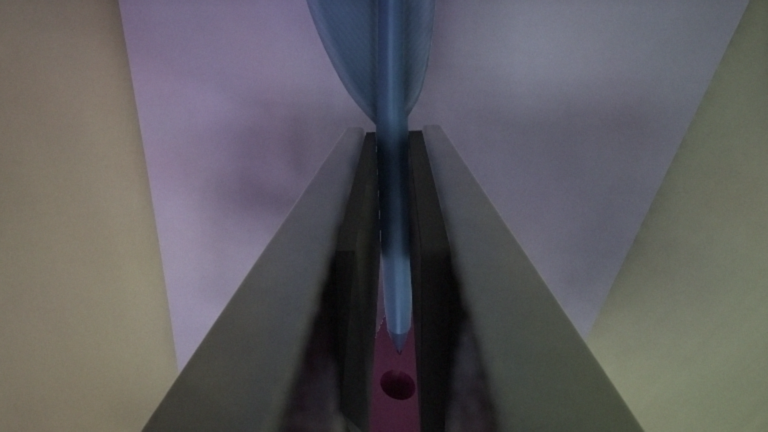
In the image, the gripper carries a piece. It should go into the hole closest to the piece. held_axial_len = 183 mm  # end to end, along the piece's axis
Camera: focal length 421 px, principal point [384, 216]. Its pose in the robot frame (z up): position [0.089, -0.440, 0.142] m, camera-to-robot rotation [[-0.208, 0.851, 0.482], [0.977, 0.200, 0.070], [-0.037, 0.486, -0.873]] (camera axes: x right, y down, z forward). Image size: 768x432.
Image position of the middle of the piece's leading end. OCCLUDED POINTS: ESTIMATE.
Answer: [399, 354]
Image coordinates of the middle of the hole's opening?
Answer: [397, 384]
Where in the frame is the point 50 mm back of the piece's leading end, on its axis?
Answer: [390, 169]
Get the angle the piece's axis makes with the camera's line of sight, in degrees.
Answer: 48°
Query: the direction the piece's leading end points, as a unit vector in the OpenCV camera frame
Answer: [0.06, 0.91, 0.41]
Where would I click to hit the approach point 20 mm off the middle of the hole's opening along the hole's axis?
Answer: [417, 326]
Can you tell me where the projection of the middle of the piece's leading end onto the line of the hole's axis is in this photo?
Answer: [401, 375]
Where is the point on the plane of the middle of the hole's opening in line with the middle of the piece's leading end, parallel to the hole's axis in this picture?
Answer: [396, 363]
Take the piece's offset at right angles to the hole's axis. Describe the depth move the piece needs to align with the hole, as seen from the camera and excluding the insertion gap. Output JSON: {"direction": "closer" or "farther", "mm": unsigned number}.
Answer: {"direction": "closer", "mm": 6.3}
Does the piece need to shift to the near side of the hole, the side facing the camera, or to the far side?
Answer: near
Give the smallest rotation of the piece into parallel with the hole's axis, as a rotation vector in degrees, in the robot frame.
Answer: [0, 5, -15]
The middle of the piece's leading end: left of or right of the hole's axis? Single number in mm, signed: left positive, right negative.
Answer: 2.0
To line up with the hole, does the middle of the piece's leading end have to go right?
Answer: Yes
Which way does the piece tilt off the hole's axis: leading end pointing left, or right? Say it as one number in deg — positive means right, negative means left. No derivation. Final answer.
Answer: 16
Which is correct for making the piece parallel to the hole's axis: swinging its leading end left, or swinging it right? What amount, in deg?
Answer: Left, 16°
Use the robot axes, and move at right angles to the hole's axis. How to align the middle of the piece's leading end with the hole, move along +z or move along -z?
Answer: +z
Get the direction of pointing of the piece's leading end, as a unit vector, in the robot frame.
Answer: [0.96, 0.26, 0.09]
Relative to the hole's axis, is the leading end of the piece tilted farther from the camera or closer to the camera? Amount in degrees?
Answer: Closer, 1°
